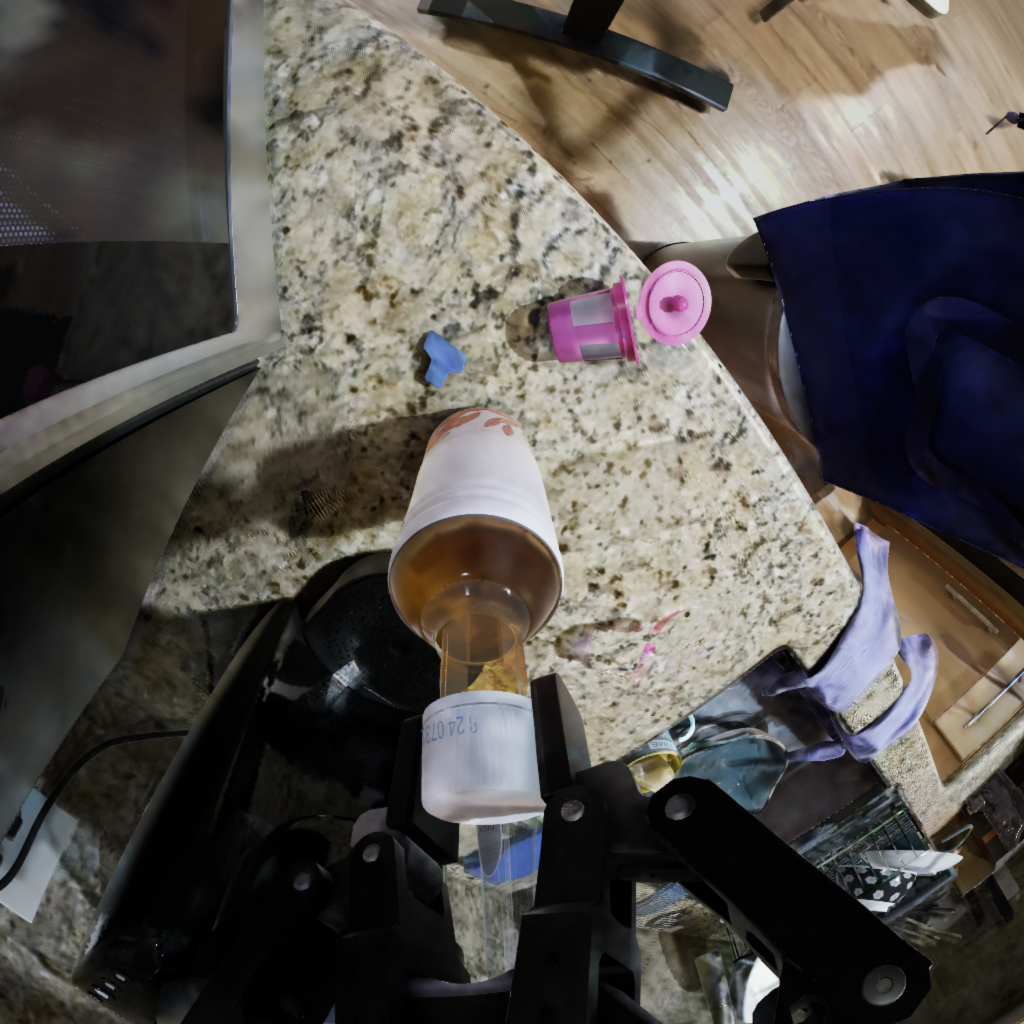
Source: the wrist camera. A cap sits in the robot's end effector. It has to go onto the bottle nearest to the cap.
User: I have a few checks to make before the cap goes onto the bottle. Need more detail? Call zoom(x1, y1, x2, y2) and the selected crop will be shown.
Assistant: zoom(340, 590, 600, 850)
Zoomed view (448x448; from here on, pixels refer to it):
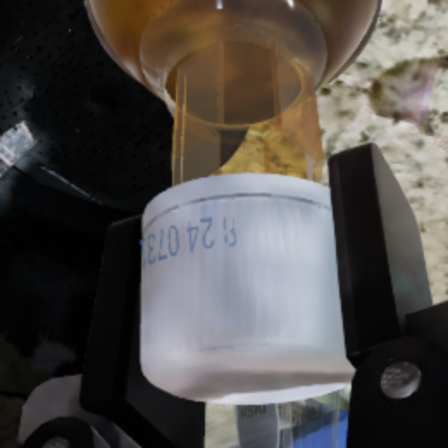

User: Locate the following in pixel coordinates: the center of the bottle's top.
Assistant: [246, 179]

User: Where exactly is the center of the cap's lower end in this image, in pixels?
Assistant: [247, 221]

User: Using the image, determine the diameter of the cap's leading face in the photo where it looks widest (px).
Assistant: 209

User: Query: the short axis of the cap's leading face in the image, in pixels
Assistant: 91

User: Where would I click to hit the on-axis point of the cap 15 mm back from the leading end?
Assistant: [251, 316]

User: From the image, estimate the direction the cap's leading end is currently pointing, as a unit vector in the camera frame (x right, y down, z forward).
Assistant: [-0.07, -0.65, 0.75]

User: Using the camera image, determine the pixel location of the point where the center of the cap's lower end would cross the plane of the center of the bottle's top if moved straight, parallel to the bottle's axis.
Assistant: [246, 157]

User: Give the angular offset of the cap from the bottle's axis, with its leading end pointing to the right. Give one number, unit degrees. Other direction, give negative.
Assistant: -1

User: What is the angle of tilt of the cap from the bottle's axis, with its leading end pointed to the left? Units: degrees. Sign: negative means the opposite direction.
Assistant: 1

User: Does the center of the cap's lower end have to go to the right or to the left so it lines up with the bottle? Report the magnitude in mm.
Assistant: 0 mm

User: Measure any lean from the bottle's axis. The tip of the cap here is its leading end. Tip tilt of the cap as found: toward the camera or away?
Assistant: As found, the tip is tilted 15° toward the camera.

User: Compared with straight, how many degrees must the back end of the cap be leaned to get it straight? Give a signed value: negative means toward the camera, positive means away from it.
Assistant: -15°

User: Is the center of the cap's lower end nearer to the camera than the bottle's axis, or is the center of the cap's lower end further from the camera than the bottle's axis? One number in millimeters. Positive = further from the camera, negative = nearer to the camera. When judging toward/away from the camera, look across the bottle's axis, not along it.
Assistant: -5
